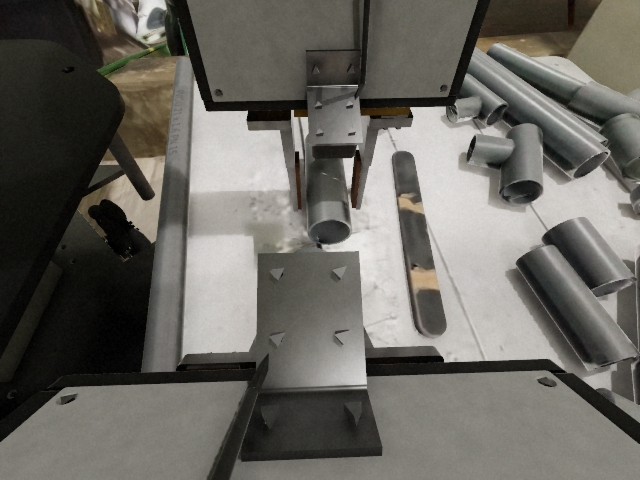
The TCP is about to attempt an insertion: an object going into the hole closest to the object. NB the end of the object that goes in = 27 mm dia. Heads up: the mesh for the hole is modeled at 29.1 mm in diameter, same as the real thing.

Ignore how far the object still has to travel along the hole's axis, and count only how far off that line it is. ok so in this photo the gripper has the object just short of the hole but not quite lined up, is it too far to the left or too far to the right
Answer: too far to the left

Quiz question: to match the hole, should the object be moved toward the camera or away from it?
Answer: Away from it

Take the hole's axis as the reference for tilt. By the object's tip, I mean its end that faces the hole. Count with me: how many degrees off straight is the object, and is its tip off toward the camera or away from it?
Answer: 5 degrees, away from the camera.

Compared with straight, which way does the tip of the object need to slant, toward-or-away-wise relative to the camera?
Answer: Toward the camera
